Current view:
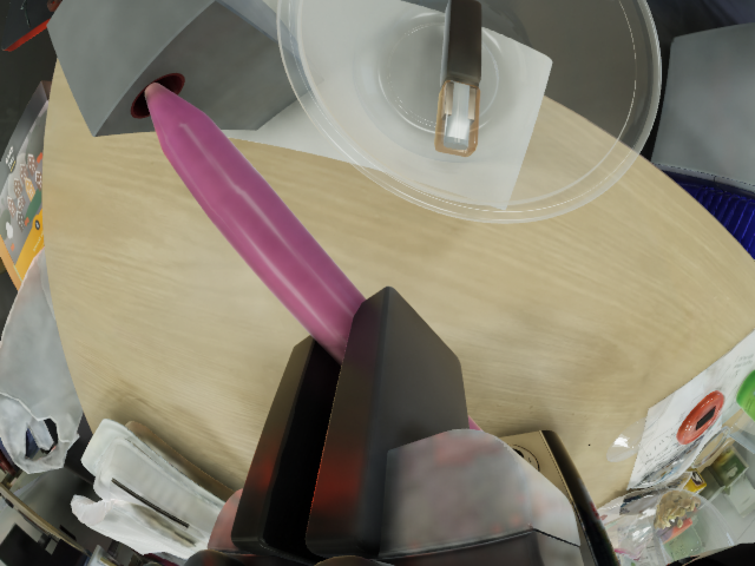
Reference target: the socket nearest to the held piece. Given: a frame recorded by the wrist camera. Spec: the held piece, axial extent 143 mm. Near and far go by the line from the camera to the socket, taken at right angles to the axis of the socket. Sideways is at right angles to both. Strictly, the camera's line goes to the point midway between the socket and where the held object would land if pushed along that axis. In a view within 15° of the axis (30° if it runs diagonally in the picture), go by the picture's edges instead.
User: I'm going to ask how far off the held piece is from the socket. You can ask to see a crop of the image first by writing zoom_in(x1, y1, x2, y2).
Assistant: zoom_in(10, 0, 370, 360)
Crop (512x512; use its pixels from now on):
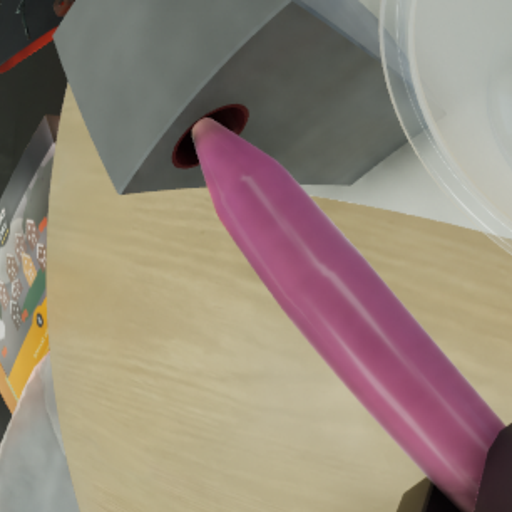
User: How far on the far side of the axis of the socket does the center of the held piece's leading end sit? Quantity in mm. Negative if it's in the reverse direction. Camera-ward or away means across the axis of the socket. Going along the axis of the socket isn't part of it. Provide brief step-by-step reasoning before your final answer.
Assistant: Leading end at (199, 124), socket at (210, 137)
Gap along the axis ≈ 2.7 mm
Pushed straight in, it lands at (191, 110)
Its miss has a component of 32.2 px to the near side
Scale that way ≈ 3.42 px/mm
Offset = 32.2 / 3.42 = 9.4 mm
=> -9.4
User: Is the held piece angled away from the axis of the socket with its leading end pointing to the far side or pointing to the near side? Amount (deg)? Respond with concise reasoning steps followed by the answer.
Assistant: If it were straight, the held piece would be seen about 59° from end-on
It's seen about 52° from end-on
Its rear end leans 59 - 52 = 7° to the near side, so its leading end points to the far side
=> 7° to the far side
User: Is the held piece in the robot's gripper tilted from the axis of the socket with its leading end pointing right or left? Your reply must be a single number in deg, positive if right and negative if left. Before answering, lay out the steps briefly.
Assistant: Leading end at (199, 124)
50 mm back along its center line: (445, 429)
If it were straight, that would be at (414, 442)
The difference has a component of 31.1 px right
At about 8.33 px/mm, that's 31.1 / 8.33 = 3.7 mm
Its rear end leans asin(3.7 / 50) = 4° that way, so its leading end points left
=> -4
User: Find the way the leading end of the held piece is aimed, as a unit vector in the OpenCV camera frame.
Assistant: [-0.62, -0.75, -0.24]
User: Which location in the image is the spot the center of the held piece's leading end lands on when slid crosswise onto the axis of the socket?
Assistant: (217, 149)
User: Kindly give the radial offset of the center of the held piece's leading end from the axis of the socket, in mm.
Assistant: 9.4
